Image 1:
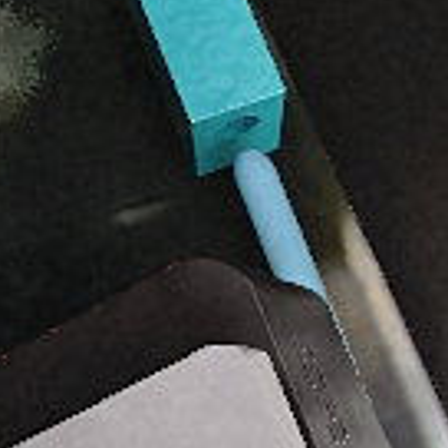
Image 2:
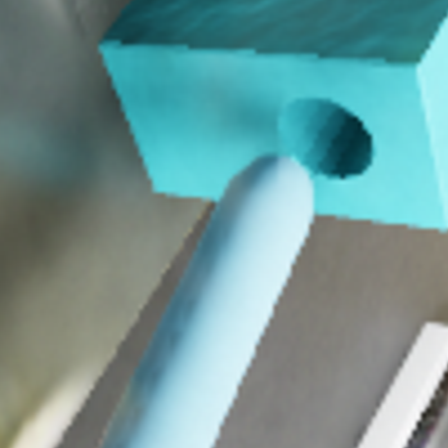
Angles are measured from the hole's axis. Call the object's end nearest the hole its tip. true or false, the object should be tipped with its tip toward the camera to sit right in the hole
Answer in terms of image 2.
true
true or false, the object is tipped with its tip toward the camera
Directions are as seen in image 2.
false
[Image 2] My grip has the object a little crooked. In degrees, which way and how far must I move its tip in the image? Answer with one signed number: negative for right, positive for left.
-5°
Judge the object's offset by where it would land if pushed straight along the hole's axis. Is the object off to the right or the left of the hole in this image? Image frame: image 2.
The left
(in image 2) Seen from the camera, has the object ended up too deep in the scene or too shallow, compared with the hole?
Too deep
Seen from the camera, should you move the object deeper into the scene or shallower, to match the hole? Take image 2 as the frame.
Shallower
